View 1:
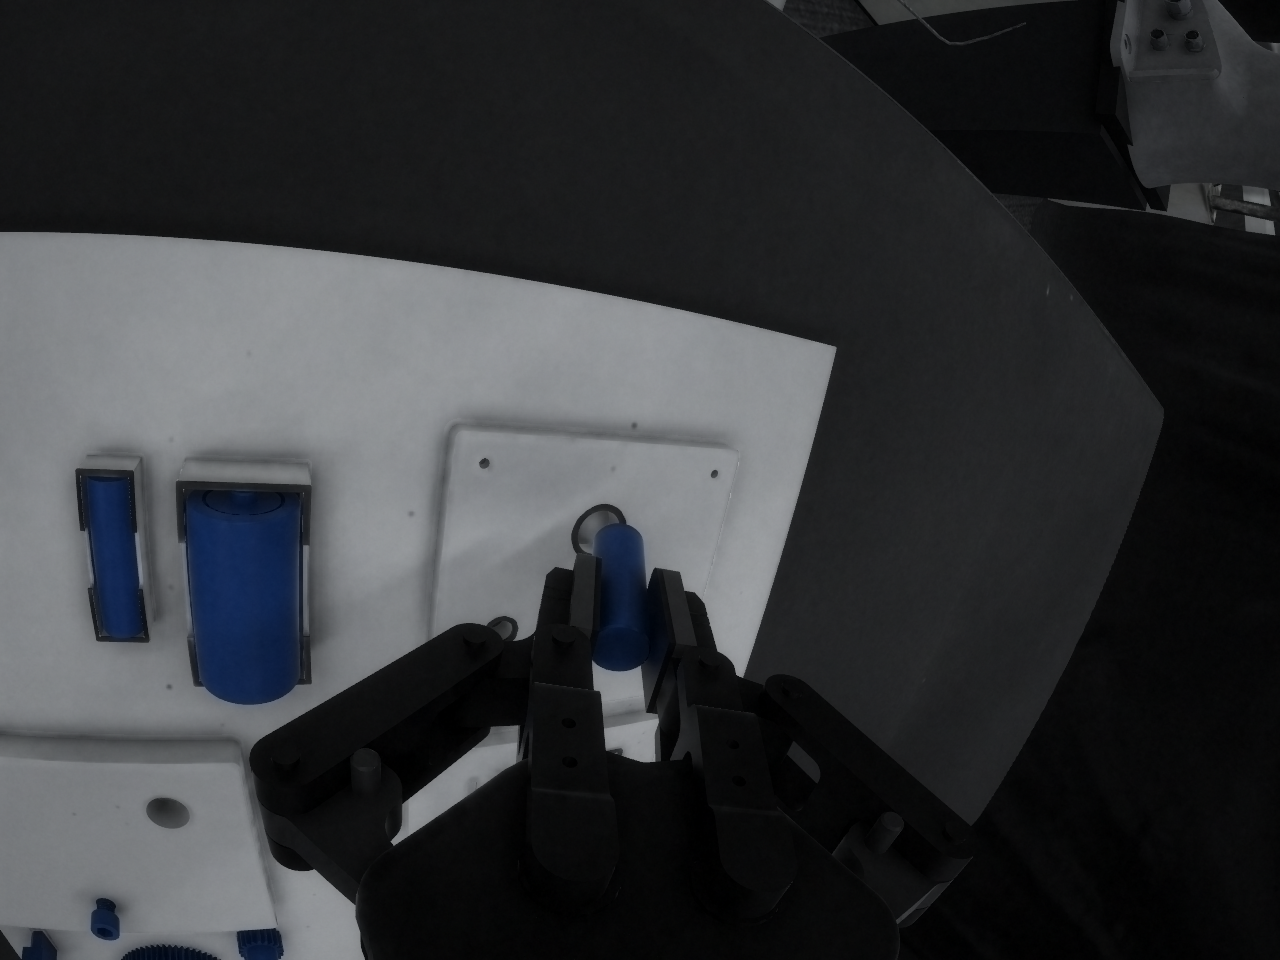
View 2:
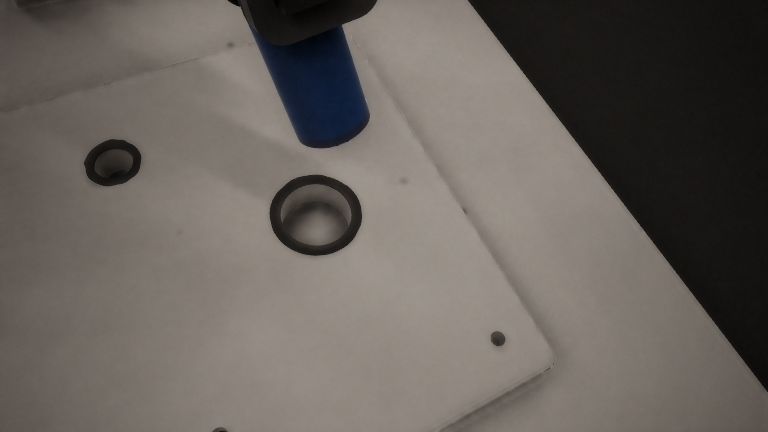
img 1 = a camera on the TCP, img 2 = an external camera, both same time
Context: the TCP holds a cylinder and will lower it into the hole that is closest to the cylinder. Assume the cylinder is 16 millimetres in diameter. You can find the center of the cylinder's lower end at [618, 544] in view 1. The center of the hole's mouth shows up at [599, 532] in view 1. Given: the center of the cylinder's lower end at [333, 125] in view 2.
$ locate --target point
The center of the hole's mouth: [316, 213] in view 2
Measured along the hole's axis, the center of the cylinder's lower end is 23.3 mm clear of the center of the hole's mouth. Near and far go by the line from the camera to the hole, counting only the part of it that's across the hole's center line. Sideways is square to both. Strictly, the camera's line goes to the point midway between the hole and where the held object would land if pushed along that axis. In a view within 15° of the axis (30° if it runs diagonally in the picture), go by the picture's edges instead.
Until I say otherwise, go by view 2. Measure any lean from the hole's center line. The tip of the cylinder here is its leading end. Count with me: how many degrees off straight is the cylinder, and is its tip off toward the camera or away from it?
18.7 degrees, toward the camera.
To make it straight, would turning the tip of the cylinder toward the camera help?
No
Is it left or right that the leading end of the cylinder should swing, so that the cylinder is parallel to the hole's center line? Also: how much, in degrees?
21.5° left
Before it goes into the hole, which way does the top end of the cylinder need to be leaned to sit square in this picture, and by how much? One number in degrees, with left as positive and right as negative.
-21.5°
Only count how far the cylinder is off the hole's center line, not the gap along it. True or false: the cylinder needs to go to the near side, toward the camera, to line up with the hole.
True
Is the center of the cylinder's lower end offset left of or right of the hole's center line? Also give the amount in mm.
2 mm right
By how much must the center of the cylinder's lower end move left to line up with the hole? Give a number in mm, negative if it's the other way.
2
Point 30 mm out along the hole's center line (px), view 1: [641, 570]
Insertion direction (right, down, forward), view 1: [-0.50, -0.33, 0.80]
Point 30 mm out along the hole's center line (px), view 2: [320, 139]
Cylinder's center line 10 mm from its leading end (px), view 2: [318, 85]
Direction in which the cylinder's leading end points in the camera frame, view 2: [0.25, 0.70, 0.67]
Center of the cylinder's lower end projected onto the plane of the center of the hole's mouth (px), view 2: [328, 183]
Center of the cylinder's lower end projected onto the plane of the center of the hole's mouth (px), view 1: [586, 516]
